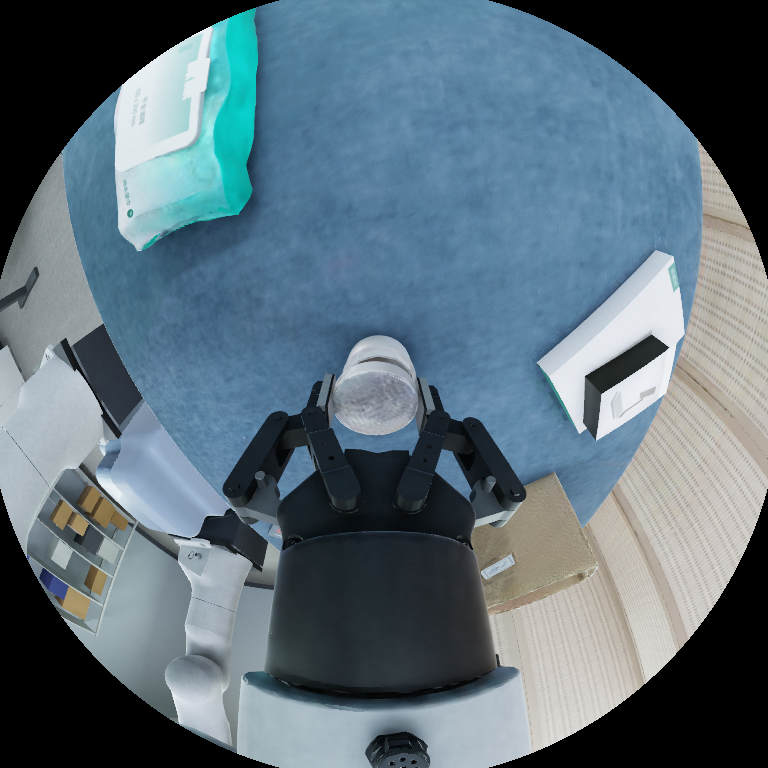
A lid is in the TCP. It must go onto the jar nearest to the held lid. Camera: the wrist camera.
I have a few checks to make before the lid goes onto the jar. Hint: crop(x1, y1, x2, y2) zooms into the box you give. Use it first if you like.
crop(300, 320, 430, 450)
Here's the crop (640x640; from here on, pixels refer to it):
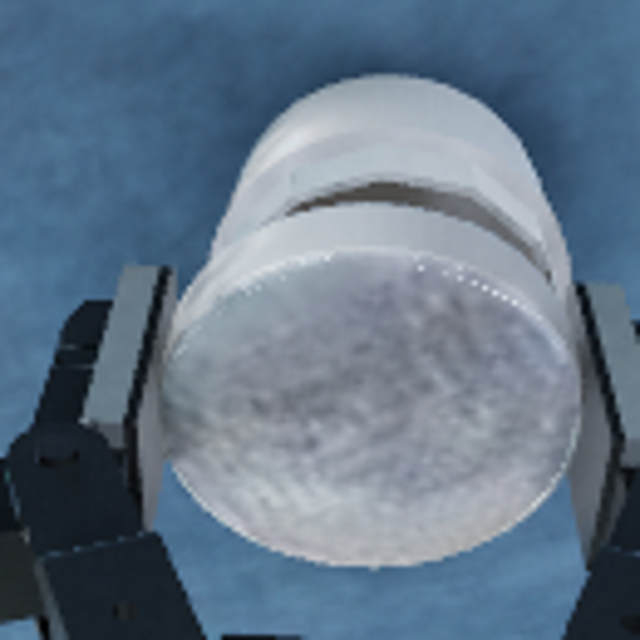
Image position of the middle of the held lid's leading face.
(370, 371)
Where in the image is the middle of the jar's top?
(389, 324)
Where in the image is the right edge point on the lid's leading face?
(575, 369)
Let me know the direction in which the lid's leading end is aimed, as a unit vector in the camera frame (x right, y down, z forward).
[-0.02, -0.62, 0.78]
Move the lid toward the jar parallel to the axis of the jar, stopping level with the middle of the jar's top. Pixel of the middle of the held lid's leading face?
(370, 322)
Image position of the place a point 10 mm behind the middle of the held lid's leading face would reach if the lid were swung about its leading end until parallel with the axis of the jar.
(370, 416)
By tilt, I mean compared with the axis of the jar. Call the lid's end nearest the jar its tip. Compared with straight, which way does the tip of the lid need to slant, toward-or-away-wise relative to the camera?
Away from the camera
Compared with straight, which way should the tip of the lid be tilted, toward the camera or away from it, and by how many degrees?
Away from the camera, 4°
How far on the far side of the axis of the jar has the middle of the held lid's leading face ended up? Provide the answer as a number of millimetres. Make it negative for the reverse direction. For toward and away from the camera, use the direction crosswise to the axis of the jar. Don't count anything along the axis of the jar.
-0.4
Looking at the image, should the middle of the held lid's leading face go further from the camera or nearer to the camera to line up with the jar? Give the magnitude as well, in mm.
further, 0.4 mm
